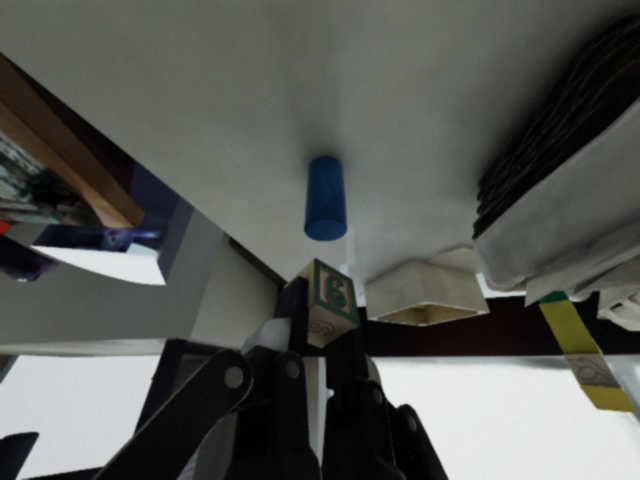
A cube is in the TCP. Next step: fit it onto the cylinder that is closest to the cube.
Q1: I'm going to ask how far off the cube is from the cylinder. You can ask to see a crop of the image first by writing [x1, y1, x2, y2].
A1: [230, 210, 420, 400]
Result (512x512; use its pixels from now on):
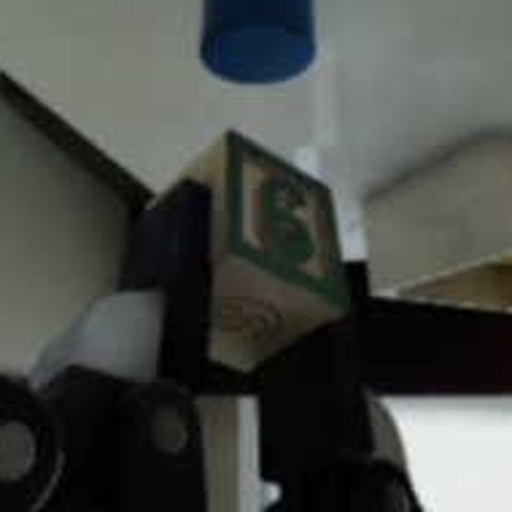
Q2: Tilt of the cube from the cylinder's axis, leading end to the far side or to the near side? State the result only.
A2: far side
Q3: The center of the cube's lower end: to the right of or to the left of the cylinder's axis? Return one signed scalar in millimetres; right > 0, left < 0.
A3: -4.6
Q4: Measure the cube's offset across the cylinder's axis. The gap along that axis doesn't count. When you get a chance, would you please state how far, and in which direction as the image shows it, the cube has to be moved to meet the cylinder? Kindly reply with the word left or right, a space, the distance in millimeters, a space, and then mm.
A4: right 4.6 mm
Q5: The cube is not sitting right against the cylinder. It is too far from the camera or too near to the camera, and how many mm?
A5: Too far from the camera, by 5.3 mm.
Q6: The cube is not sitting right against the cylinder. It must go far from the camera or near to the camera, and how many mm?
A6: Near to the camera, by 5.3 mm.
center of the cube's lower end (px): (237,194)
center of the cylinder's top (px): (257,57)
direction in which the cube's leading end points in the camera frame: [-0.01, -0.61, 0.79]
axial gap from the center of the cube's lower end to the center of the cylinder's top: 34.0 mm
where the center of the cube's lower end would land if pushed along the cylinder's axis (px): (239,69)
